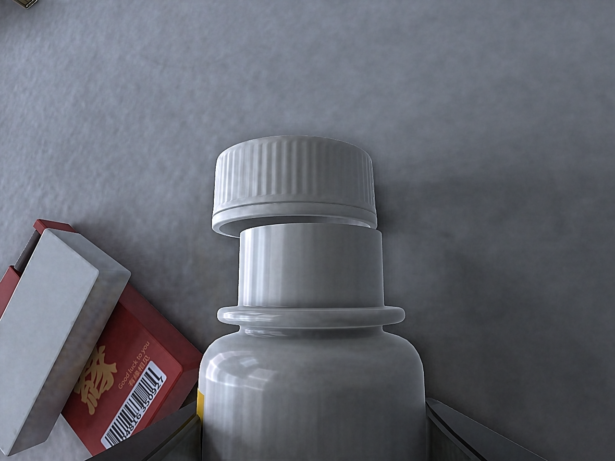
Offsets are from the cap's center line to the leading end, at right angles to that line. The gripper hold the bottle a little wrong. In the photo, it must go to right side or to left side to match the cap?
Left side
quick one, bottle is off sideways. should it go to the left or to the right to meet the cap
to the left
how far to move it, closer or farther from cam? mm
farther, 8 mm
